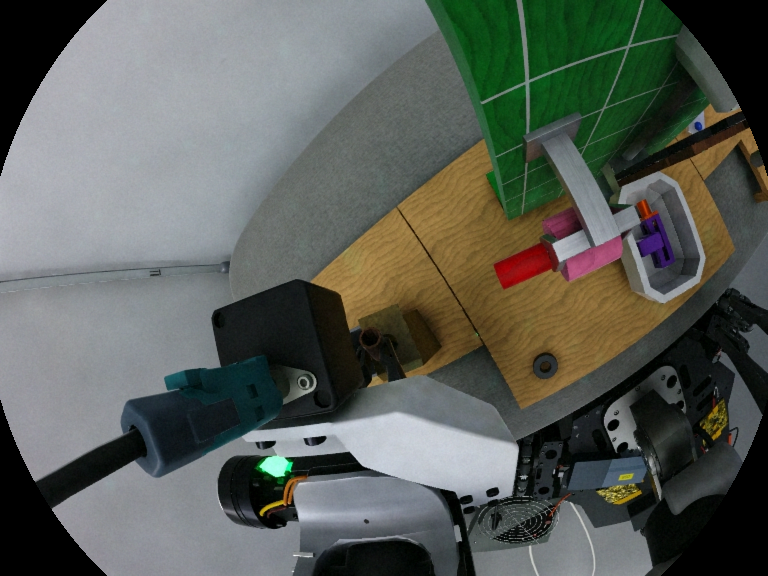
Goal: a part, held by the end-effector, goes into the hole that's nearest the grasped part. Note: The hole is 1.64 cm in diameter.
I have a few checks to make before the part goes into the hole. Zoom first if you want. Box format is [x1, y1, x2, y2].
[340, 320, 440, 420]
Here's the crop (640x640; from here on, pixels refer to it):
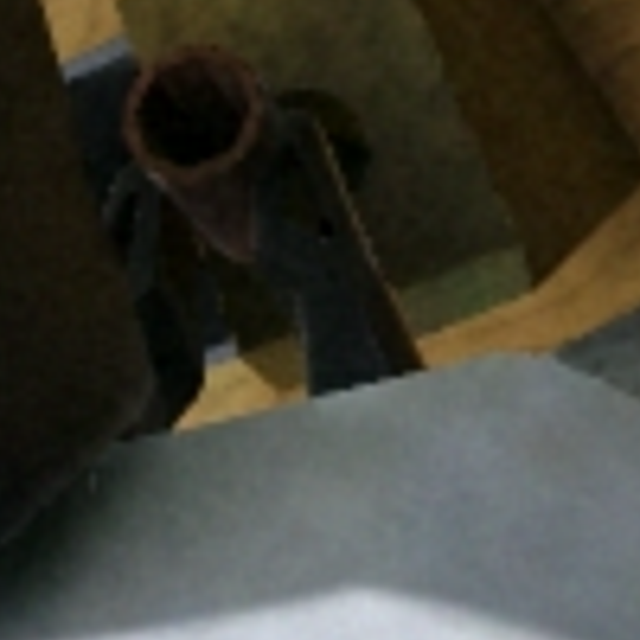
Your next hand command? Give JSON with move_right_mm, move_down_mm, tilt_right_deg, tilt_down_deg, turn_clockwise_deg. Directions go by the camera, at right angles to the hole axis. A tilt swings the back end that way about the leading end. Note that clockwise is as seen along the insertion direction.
{"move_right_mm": 3.9, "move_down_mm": -6.7, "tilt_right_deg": 3, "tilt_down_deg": 2, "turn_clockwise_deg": 0}
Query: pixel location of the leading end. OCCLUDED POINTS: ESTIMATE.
(264, 204)
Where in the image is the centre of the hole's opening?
(300, 154)
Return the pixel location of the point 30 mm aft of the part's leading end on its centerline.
(191, 111)
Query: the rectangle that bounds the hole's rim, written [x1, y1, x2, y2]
[232, 89, 369, 220]
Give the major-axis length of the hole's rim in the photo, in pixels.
138 px
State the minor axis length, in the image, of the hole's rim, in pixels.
128 px
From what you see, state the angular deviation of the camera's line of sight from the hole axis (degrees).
21°
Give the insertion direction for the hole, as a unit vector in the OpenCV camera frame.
[0.19, 0.49, 0.85]
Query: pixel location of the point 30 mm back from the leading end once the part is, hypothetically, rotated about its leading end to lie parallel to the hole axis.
(205, 122)
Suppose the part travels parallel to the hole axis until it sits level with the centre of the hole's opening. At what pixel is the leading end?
(268, 209)
